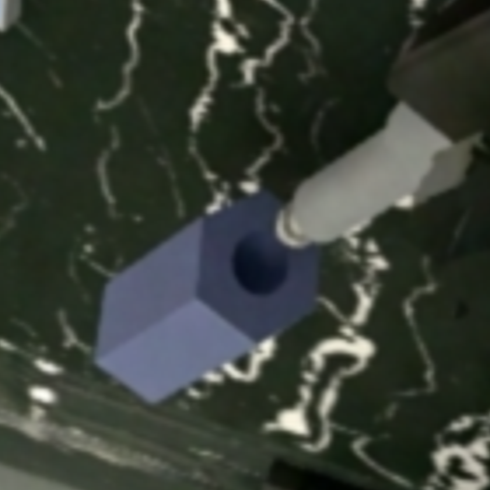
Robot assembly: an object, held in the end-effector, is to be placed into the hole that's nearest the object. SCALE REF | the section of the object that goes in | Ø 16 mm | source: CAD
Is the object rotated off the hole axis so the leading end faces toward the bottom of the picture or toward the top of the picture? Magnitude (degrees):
0°
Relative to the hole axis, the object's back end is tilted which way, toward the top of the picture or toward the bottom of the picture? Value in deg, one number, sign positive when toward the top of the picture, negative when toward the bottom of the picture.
0
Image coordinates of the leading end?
(289, 229)
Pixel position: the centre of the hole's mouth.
(261, 262)
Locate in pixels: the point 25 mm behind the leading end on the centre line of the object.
(345, 194)
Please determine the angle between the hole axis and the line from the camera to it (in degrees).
35
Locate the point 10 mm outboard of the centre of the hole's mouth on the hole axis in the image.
(281, 249)
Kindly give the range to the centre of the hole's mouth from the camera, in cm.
28.5 cm
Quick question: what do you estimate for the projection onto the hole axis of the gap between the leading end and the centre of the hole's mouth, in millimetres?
17.9
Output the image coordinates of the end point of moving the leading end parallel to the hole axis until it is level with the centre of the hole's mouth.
(252, 252)
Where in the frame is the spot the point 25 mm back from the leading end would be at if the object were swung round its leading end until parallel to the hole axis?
(346, 193)
